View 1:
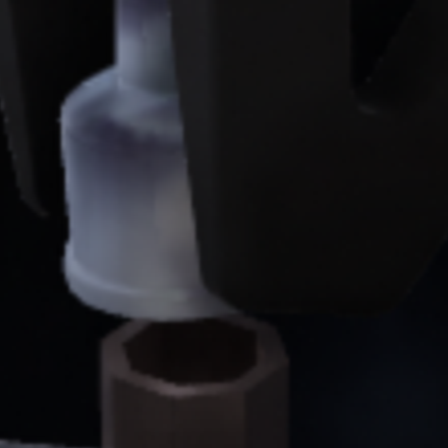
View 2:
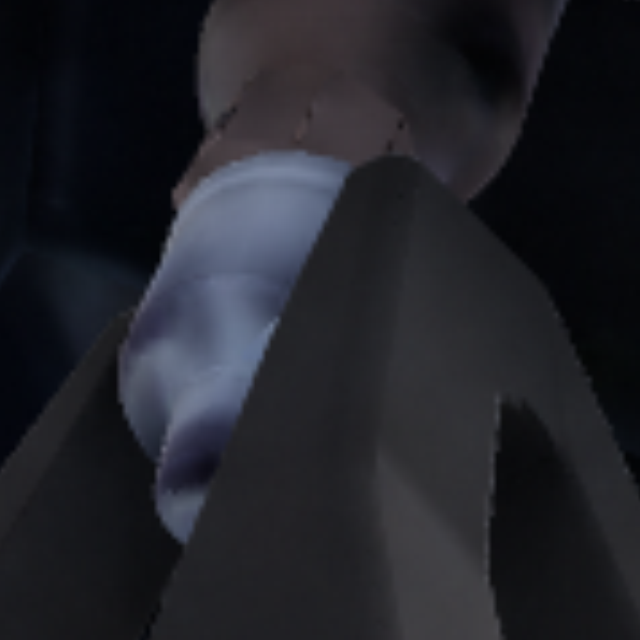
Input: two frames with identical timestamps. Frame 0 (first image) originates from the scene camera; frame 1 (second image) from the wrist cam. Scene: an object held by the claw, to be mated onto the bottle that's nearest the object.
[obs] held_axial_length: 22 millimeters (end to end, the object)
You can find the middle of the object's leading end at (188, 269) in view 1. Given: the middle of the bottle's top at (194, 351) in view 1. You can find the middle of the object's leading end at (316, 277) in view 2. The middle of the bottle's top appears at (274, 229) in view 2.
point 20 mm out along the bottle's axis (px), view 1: (192, 87)
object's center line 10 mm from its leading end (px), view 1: (178, 134)
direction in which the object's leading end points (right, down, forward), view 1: [0.09, 0.92, 0.39]
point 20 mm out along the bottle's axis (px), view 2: (152, 447)
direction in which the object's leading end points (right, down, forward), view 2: [0.35, -0.41, 0.84]
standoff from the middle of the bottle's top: 4.2 mm
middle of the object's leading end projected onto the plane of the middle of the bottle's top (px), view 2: (339, 235)
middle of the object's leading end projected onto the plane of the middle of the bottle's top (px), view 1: (188, 323)
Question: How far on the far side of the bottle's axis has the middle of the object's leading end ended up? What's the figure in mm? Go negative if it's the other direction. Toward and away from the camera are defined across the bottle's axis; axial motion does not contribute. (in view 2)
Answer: -2.0
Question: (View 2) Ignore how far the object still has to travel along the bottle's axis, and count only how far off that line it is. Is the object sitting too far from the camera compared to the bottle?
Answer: No
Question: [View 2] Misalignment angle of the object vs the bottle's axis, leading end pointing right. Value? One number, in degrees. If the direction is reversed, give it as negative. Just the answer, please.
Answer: -2.0
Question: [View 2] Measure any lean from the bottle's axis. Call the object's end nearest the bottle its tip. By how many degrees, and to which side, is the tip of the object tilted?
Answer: 2.0° to the left
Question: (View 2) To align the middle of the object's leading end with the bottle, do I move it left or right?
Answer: left
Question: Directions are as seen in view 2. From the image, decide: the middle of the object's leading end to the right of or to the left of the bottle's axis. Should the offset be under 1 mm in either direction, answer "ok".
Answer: right
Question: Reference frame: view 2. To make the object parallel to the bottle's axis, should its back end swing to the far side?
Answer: yes
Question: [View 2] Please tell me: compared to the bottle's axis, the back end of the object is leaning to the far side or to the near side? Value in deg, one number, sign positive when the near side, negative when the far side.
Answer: +4.9
